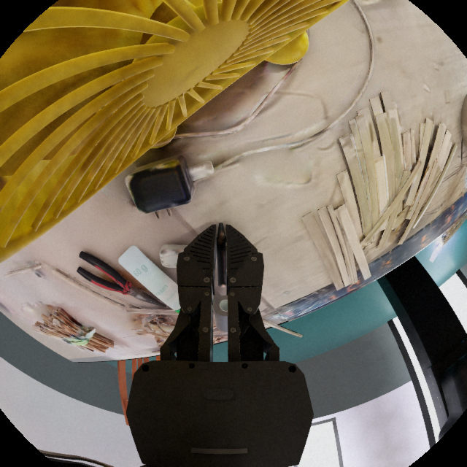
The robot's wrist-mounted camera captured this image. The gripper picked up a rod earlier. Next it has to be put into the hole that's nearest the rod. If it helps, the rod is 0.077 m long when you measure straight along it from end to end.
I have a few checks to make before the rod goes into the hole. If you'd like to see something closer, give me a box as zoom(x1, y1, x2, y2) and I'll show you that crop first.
zoom(170, 240, 270, 340)
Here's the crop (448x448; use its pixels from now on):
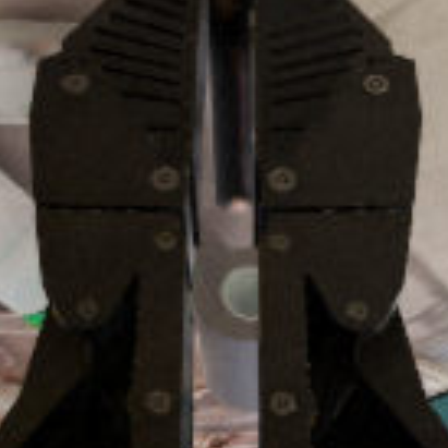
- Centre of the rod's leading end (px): (233, 201)
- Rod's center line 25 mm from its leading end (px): (231, 122)
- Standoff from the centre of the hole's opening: 30.3 mm
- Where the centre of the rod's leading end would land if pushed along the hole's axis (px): (238, 268)

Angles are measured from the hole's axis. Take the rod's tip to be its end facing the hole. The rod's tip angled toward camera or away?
toward

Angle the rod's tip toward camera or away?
away

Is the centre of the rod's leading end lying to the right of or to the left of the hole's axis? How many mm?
3.2 mm left

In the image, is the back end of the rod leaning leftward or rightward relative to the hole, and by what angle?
Rightward, 2°

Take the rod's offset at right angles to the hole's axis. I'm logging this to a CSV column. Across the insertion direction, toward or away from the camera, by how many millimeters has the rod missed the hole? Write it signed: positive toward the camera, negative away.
-8.6

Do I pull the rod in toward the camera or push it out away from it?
Pull it in toward the camera, 8.6 mm.
